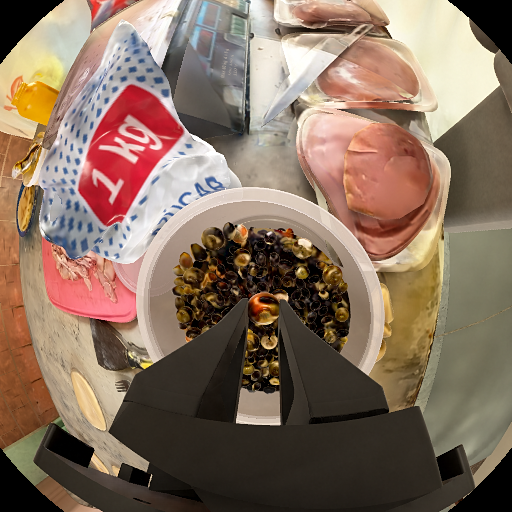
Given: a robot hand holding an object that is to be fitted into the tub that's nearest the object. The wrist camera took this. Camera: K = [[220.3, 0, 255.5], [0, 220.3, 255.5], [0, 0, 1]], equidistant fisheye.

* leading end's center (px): [262, 305]
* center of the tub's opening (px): [245, 331]
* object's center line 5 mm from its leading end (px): [263, 310]
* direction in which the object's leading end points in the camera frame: [-0.07, -0.35, 0.93]
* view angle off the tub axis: 26.5°
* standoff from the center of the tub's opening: 26.1 mm
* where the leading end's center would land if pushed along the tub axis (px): [269, 294]
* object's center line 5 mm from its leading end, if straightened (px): [261, 307]
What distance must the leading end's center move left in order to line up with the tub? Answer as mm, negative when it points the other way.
17.0
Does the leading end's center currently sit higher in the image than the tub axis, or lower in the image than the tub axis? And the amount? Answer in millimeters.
27.3 mm higher
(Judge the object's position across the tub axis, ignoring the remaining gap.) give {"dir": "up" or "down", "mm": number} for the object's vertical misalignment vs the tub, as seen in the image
{"dir": "up", "mm": 27.3}
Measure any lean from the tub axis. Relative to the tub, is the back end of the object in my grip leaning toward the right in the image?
Yes
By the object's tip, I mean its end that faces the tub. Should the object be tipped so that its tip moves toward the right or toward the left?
Its tip should move toward the right.
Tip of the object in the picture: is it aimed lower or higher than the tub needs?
higher
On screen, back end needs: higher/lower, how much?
Higher, 17.8°
